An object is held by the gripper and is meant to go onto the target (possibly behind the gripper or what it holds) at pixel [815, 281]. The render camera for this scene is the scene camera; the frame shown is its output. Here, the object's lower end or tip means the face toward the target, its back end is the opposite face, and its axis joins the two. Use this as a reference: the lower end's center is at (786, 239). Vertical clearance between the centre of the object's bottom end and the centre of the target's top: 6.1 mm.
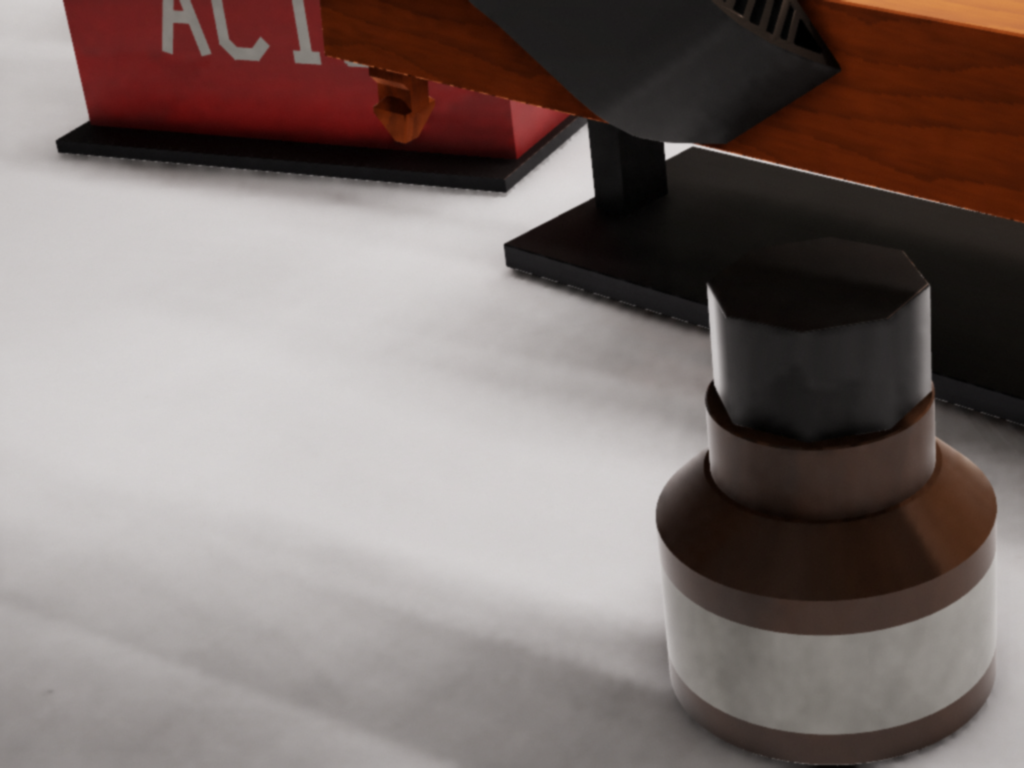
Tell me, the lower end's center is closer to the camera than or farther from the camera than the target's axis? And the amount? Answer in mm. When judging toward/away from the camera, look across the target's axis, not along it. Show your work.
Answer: Lower end at (786, 239), target at (815, 281)
Gap along the axis ≈ 6.1 mm
Pushed straight on, it lands at (788, 277)
Its miss has a component of 6.3 px farther from the camera
Scale that way ≈ 2.94 px/mm
Offset = 6.3 / 2.94 = 2.1 mm
Answer: 2.1 mm farther
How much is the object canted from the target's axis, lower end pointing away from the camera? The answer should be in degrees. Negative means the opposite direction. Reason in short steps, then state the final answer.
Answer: If it were straight, the object would be seen about 66° from end-on
It's seen about 64° from end-on
Its back end leans 66 - 64 = 2° closer to the camera, so its lower end points farther from the camera
Answer: 2
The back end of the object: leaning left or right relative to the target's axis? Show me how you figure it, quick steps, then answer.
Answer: Lower end at (786, 239)
20 mm back along its center line: (790, 110)
If it were straight, that would be at (779, 109)
The difference has a component of 10.5 px right
At about 7.19 px/mm, that's 10.5 / 7.19 = 1.5 mm
Its back end leans asin(1.5 / 20) = 4° that way, so its lower end points left
Answer: right
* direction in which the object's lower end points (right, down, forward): [0.04, 0.87, 0.50]
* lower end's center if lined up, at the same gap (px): (814, 243)
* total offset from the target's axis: 4.5 mm
